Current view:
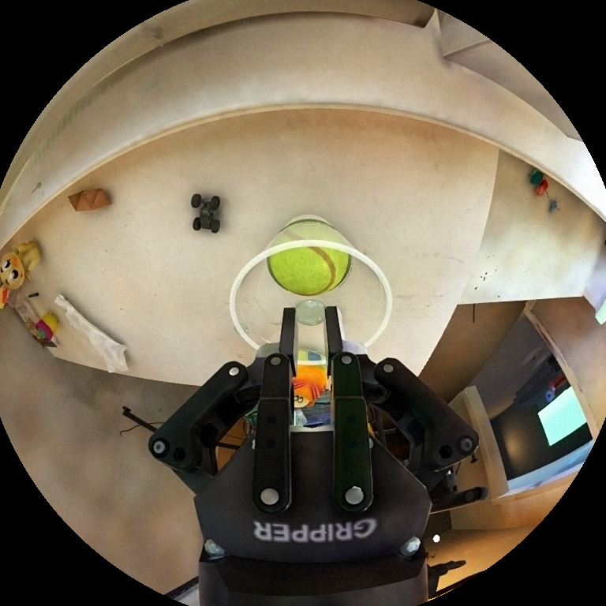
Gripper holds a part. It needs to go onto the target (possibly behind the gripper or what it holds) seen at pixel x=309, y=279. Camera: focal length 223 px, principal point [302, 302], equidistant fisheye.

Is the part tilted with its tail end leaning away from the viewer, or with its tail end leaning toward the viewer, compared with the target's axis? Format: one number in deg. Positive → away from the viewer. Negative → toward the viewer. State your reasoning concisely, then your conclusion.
If it were straight, the part would be seen about 42° from end-on
It's seen about 47° from end-on
Its tail end leans 47 - 42 = 5° away from the viewer, so its leading end points toward the viewer
Answer: 5
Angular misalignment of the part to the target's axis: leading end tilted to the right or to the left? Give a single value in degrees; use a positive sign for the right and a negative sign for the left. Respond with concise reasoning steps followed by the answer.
Leading end at [310, 309]
10 mm back along its center line: [311, 321]
If it were straight, that would be at [311, 320]
The difference has a component of 0.2 px to the left
At about 1.73 px/mm, that's 0.2 / 1.73 = 0.1 mm
Its tail end leans asin(0.1 / 10) = 1° that way, so its leading end points to the right
Answer: 1
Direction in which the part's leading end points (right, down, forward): [0.01, -0.71, 0.71]
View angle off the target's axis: 34°
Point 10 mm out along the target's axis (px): [310, 287]
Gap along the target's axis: 30.4 mm
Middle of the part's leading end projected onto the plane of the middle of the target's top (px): [309, 280]
